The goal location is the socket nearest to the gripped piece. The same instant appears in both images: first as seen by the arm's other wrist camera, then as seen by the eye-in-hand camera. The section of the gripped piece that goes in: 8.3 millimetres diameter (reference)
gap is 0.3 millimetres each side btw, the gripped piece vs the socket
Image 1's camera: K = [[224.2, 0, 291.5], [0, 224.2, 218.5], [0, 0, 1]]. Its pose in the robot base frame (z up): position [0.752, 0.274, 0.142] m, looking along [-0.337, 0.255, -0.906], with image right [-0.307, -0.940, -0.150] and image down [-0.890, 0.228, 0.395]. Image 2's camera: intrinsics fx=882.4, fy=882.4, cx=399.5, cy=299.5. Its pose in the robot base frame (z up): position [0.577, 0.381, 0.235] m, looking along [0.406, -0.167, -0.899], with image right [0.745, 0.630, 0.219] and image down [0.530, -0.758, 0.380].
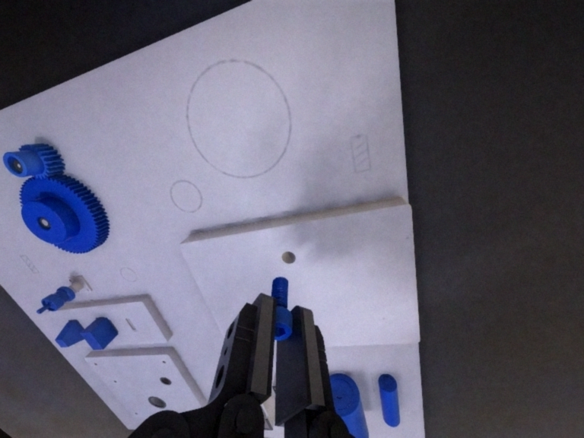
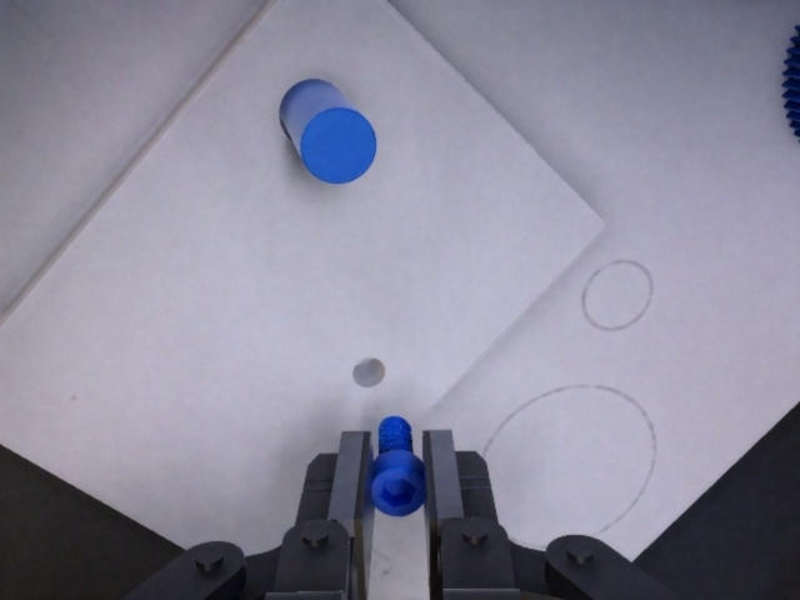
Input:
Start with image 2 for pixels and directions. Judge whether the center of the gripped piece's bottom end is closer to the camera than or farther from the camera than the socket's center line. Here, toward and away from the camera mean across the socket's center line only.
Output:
Farther
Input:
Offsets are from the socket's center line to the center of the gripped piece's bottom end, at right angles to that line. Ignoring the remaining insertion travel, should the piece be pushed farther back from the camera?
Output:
No.
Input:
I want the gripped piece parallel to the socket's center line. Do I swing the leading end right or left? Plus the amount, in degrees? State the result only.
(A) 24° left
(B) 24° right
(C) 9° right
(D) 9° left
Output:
D
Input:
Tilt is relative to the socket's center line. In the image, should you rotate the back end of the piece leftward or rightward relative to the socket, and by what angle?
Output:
Rightward, 9°
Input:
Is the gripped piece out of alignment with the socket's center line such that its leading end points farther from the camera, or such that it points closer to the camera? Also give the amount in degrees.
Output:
6° farther
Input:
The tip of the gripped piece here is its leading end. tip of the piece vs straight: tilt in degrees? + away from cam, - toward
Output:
+6°
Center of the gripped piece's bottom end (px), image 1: [280, 281]
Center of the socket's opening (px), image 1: [288, 257]
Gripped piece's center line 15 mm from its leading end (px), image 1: [278, 305]
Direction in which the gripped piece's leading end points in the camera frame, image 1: [0.02, -0.52, 0.86]
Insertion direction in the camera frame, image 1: [0.15, -0.40, 0.91]
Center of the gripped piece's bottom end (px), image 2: [394, 430]
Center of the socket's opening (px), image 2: [369, 373]
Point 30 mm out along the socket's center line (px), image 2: [391, 428]
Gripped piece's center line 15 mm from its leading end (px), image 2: [396, 461]
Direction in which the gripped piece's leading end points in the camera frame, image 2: [-0.04, -0.35, 0.94]
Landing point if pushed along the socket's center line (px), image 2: [374, 380]
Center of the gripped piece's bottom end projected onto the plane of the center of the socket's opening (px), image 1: [288, 254]
